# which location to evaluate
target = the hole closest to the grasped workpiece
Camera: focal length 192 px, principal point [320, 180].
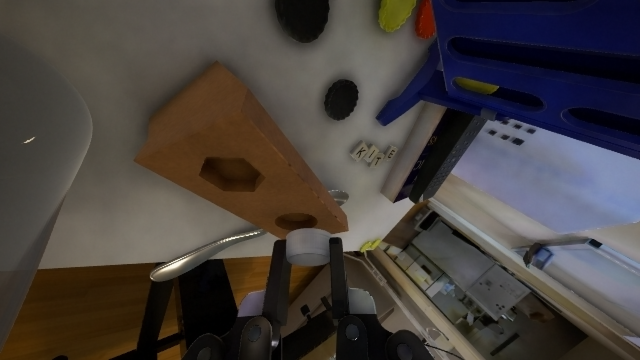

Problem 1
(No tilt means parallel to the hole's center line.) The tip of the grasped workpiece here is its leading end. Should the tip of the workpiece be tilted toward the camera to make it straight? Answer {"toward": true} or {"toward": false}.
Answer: {"toward": true}

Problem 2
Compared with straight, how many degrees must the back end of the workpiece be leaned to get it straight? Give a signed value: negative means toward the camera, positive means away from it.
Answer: +3°

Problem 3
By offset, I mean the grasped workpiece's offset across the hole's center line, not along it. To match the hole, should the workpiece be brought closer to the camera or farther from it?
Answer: Farther

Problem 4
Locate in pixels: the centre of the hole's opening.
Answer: [296, 222]

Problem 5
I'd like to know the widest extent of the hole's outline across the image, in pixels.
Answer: 43 px

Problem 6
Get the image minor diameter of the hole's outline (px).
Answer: 18 px

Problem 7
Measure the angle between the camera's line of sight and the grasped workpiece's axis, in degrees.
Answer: 68°

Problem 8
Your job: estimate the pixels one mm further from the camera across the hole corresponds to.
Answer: 0.6

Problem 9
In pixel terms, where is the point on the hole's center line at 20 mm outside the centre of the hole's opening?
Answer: [295, 251]

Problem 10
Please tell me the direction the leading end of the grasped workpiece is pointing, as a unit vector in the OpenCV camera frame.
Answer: [-0.01, -0.78, 0.63]

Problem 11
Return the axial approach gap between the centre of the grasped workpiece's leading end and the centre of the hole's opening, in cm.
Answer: 1.56 cm
